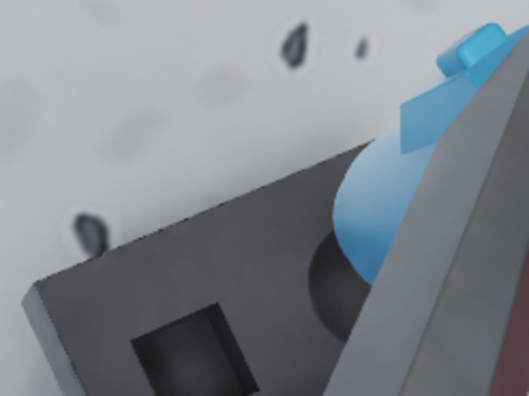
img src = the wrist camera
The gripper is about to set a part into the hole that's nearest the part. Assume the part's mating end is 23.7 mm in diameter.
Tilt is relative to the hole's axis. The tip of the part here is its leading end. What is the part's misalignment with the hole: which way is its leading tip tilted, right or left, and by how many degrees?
Right, 6 degrees
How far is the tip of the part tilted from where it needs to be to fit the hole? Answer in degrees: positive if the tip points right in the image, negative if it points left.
+6°
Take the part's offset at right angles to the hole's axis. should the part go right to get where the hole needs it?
yes
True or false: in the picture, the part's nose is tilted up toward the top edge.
True
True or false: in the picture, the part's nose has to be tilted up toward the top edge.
False
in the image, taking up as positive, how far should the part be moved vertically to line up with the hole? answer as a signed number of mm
-3.1 mm
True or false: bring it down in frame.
True
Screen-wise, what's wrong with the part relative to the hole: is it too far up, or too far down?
It's too far up on the screen.
